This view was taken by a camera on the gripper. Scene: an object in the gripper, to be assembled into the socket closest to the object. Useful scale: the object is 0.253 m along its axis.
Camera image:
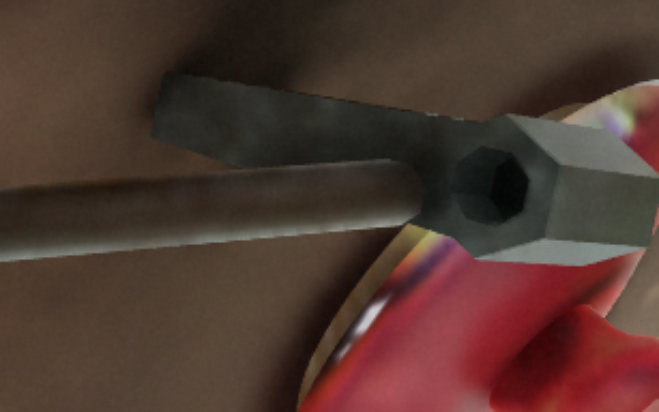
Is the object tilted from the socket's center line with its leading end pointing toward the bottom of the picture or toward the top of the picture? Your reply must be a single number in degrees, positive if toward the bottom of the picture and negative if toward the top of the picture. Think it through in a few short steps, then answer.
Leading end at (401, 191)
50 mm back along its center line: (173, 212)
If it were straight, that would be at (167, 167)
The difference has a component of 44.5 px toward the bottom of the picture
At about 11.73 px/mm, that's 44.5 / 11.73 = 3.8 mm
Its back end leans asin(3.8 / 50) = 4° that way, so its leading end points toward the top of the picture
Answer: -4
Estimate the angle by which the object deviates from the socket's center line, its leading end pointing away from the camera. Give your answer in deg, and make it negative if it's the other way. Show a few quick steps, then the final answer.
Leading end at (401, 191)
50 mm back along its center line: (173, 212)
If it were straight, that would be at (167, 167)
The difference has a component of 9.9 px nearer to the camera
At about 10.71 px/mm, that's 9.9 / 10.71 = 0.9 mm
Its back end leans asin(0.9 / 50) = 1° that way, so its leading end points further from the camera
Answer: 1
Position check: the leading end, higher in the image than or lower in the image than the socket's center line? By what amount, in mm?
1.4 mm lower
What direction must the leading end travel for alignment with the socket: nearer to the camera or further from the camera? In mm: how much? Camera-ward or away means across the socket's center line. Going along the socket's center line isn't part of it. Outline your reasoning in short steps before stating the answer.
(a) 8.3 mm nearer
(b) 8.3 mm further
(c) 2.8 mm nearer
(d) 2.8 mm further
Leading end at (401, 191), socket at (489, 186)
Gap along the axis ≈ 1.3 mm
Pushed straight in, it lands at (406, 192)
Its miss has a component of 82.5 px further from the camera
Scale that way ≈ 9.93 px/mm
Offset = 82.5 / 9.93 = 8.3 mm
Answer: a
